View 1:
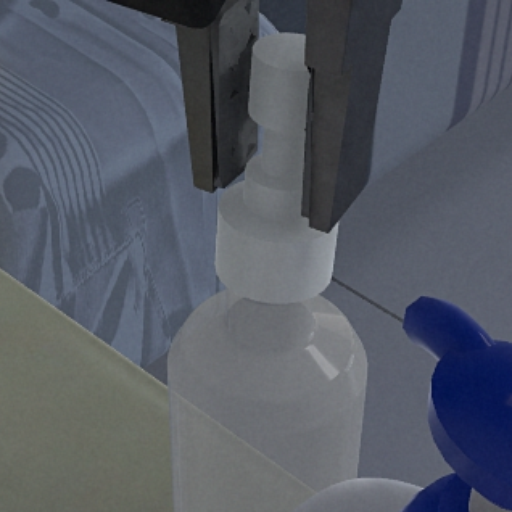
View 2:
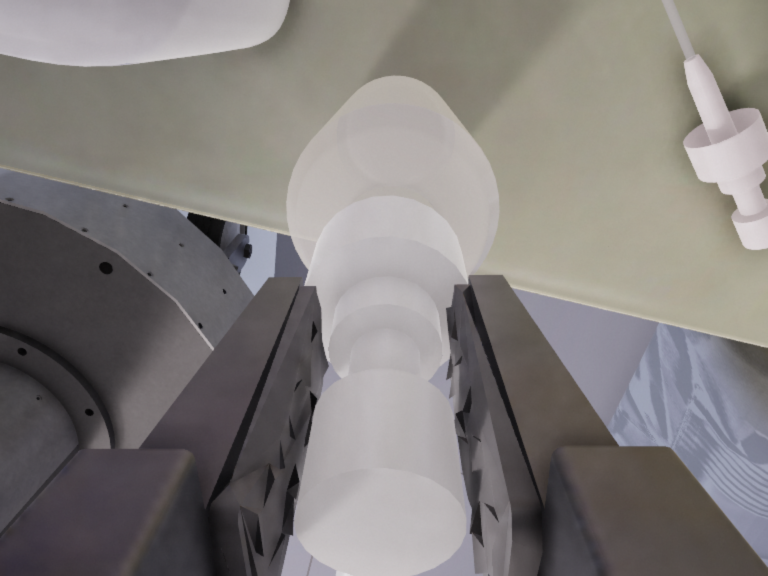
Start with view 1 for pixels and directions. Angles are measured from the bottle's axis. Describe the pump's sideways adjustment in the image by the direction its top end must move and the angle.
Left, 4°
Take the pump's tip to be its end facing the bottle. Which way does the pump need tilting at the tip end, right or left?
Right
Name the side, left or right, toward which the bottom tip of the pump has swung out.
left
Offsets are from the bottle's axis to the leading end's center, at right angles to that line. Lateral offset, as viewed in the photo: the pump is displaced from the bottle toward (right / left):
Right
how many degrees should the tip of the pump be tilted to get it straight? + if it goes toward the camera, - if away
-8°
